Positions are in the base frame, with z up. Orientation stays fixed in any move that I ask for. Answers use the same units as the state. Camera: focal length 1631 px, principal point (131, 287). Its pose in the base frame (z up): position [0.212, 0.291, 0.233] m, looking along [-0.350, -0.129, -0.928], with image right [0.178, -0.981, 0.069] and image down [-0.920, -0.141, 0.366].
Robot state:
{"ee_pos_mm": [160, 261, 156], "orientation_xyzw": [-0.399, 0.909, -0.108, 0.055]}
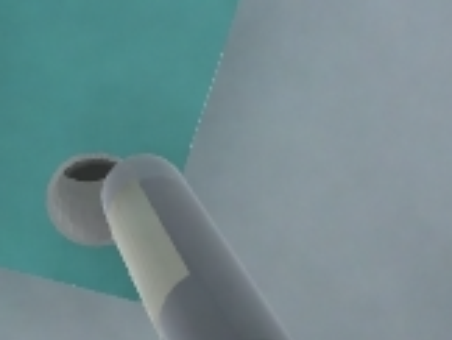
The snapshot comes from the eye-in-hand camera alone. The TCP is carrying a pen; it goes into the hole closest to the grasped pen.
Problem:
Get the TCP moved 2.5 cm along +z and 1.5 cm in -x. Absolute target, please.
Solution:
[145, 261, 181]
